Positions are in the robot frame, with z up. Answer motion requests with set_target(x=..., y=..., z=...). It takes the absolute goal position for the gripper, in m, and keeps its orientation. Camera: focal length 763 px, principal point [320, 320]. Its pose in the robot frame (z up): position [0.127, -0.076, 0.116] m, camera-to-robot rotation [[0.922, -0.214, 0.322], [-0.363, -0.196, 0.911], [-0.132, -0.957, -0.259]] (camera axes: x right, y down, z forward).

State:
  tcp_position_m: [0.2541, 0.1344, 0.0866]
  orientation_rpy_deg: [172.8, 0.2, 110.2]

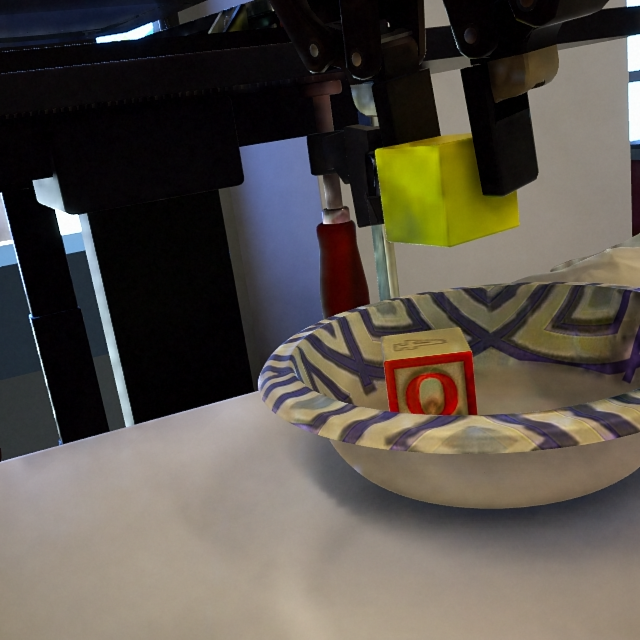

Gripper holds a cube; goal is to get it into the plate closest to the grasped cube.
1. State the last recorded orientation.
[172.8, 0.2, 110.2]
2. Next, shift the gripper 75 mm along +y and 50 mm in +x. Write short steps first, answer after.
Now at [0.2541, 0.1344, 0.0866]
Move by [0.0500, 0.0750, 0.0000]
x: 0.2541 + 0.0500 = 0.3041
y: 0.1344 + 0.0750 = 0.2094
z: 0.0866 + 0.0000 = 0.0866
Answer: set_target(x=0.3041, y=0.2094, z=0.0866)
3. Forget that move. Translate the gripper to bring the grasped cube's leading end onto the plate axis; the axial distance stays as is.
set_target(x=0.2619, y=0.1312, z=0.0866)
